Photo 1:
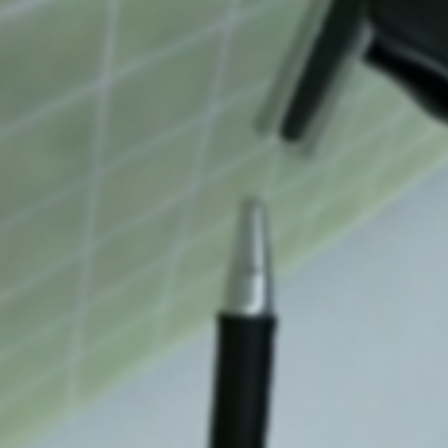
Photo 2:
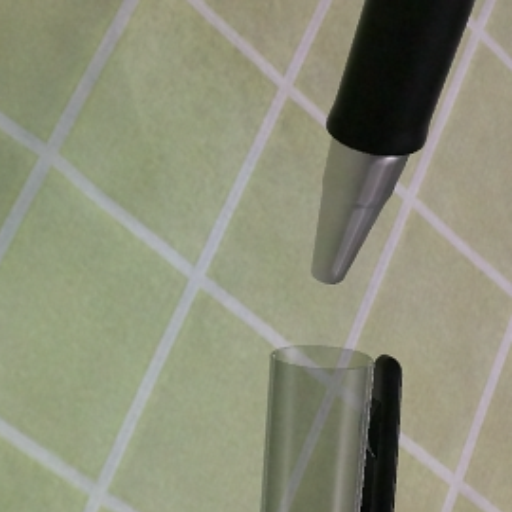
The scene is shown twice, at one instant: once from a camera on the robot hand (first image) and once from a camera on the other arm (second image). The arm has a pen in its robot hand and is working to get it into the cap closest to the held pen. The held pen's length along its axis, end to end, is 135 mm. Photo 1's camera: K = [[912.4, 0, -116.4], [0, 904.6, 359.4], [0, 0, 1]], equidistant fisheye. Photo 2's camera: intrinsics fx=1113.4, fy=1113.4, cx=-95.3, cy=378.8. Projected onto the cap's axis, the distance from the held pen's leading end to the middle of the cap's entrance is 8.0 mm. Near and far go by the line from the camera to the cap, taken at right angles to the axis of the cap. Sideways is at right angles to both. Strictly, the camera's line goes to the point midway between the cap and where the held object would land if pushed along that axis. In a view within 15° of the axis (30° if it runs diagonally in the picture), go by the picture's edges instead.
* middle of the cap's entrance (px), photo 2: [321, 356]

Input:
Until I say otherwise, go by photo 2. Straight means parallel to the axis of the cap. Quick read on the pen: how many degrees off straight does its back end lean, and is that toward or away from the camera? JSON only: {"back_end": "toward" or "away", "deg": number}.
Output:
{"back_end": "toward", "deg": 22}

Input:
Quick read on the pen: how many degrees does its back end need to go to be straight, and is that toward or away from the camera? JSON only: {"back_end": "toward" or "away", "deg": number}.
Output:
{"back_end": "away", "deg": 22}
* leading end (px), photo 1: [251, 197]
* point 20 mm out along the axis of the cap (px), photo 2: [338, 152]

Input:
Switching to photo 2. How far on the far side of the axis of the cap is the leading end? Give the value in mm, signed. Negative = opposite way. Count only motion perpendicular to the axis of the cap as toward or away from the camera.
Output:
0

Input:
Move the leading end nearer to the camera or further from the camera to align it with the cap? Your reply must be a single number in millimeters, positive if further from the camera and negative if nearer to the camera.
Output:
0
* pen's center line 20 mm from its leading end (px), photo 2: [390, 86]
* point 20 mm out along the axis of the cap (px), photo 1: [214, 278]
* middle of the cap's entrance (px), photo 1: [280, 145]
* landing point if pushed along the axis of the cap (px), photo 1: [277, 144]

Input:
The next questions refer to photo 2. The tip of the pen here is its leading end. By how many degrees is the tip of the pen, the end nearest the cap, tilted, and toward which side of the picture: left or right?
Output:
11° to the left
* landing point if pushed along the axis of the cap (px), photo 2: [320, 355]
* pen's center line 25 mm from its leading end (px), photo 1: [242, 384]
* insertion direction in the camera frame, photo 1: [0.41, -0.87, -0.28]
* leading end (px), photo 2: [326, 276]
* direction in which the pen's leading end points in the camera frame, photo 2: [-0.04, 0.77, 0.64]
